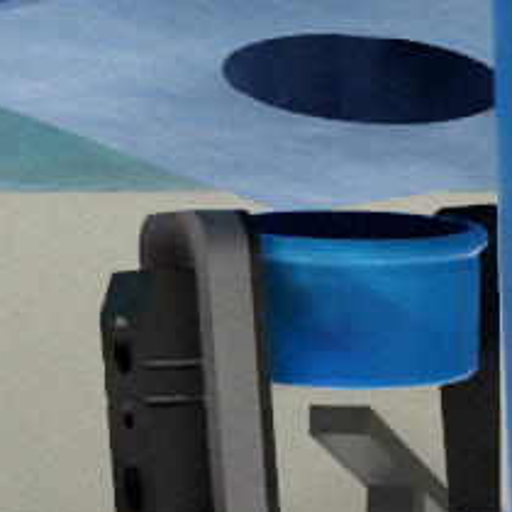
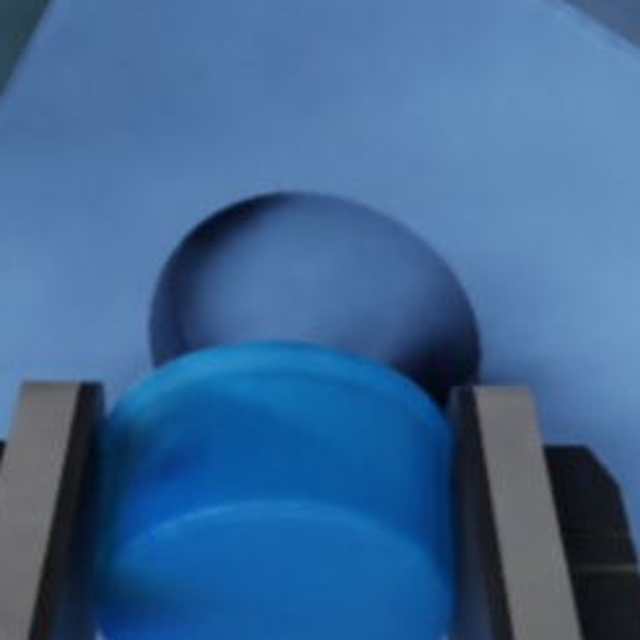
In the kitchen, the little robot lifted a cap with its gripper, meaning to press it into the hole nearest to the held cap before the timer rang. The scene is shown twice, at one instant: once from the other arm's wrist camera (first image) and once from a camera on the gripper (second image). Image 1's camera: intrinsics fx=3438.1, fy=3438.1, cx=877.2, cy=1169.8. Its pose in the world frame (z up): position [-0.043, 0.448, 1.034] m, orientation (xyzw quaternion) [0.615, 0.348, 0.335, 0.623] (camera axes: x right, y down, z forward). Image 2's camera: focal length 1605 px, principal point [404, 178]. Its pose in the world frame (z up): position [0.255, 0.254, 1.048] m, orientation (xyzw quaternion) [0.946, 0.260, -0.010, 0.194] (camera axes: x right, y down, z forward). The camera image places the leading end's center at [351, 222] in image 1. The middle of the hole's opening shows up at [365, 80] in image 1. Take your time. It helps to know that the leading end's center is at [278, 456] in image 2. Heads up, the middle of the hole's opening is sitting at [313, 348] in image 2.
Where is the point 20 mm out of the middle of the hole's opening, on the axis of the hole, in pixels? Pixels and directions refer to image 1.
[361, 249]
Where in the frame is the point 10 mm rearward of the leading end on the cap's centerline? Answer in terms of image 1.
[352, 307]
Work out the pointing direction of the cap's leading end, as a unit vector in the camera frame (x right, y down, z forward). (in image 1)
[0.04, -0.94, -0.35]
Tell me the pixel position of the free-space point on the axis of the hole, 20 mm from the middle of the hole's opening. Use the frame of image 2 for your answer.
[274, 451]
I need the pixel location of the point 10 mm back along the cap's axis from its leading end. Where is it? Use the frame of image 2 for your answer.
[275, 545]
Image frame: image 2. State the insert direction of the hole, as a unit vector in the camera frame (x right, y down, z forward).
[0.12, -0.36, 0.92]
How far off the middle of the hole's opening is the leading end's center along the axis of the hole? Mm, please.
16.2 mm
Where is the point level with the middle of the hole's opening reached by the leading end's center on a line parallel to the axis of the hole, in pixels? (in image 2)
[309, 372]
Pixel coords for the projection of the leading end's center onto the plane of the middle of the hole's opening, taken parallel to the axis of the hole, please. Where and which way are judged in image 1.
[354, 86]
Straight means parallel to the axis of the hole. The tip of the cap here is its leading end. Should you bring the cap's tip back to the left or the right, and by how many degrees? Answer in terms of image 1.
The right, 2°
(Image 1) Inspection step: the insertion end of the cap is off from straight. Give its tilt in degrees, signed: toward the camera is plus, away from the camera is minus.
20°
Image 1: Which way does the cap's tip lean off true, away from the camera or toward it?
Toward
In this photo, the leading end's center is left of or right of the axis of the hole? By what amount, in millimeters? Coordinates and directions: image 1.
1.3 mm left
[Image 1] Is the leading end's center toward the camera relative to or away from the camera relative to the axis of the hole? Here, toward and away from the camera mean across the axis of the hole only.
away
